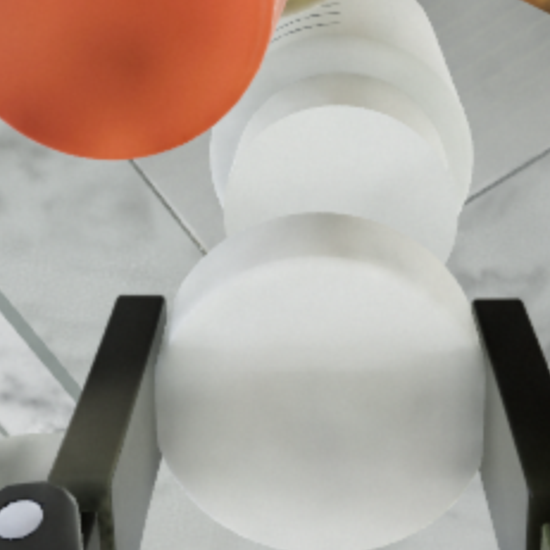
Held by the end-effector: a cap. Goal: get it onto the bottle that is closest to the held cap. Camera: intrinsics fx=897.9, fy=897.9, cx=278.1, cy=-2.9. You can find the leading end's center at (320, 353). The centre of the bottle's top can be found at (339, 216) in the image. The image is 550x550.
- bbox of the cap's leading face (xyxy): [164, 209, 478, 487]

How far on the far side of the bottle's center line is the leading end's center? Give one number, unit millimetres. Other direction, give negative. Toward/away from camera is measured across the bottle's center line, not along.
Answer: 10.2
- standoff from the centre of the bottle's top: 24.4 mm
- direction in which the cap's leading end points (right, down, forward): [0.04, -0.22, 0.97]
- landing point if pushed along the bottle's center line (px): (324, 268)
